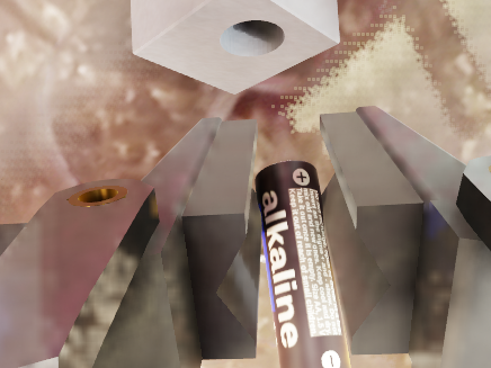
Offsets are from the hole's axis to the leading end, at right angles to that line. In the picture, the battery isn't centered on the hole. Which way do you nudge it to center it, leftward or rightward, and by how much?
Leftward, 5.5 mm

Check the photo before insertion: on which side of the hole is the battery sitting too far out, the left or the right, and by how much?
The right, 5.5 mm

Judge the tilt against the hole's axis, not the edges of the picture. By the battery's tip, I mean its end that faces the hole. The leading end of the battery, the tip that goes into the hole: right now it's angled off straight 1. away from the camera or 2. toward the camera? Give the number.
1

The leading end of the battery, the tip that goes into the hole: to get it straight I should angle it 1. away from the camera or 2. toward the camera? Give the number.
2

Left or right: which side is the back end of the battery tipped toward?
Right

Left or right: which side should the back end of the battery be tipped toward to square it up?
Left
